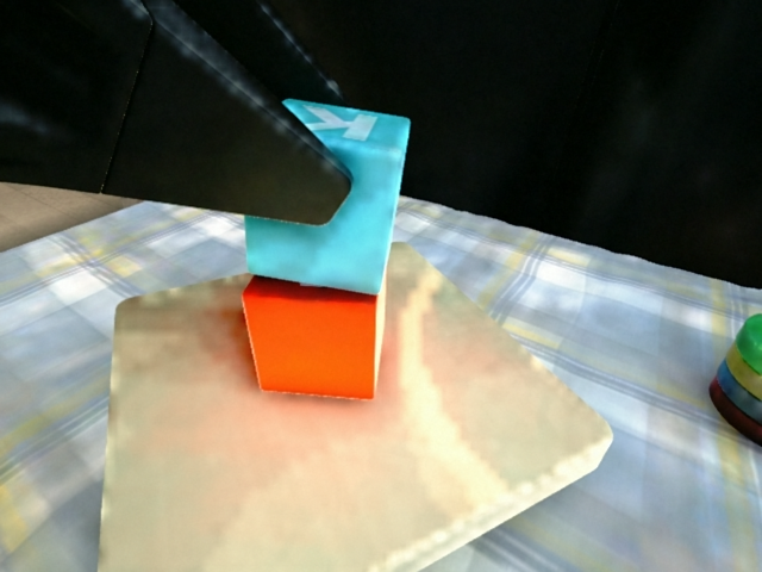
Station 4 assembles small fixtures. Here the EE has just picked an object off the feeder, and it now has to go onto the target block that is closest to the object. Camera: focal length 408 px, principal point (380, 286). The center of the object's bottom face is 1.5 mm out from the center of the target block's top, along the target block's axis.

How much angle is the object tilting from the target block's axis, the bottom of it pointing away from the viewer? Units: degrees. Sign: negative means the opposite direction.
2
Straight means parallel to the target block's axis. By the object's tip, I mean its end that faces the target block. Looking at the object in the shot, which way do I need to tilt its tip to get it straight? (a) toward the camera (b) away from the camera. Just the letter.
a
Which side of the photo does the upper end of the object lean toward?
The right.
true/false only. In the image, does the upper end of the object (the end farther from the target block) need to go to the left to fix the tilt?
true
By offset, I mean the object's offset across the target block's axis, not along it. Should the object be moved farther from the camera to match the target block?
No
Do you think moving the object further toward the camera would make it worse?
No
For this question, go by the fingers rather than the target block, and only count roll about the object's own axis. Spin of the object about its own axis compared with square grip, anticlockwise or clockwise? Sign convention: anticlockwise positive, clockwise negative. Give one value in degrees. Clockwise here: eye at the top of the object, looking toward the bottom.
-2
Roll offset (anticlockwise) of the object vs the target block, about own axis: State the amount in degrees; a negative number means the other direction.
-1
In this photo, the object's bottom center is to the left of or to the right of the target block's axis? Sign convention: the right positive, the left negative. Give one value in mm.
1.6
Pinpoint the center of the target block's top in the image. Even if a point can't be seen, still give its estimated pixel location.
(321, 263)
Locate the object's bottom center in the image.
(327, 252)
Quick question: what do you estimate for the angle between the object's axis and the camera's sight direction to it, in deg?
59
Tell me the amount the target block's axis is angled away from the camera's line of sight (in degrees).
59
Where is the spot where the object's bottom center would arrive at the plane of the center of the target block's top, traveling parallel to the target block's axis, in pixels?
(327, 257)
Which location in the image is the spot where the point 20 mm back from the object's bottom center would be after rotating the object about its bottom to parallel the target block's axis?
(323, 171)
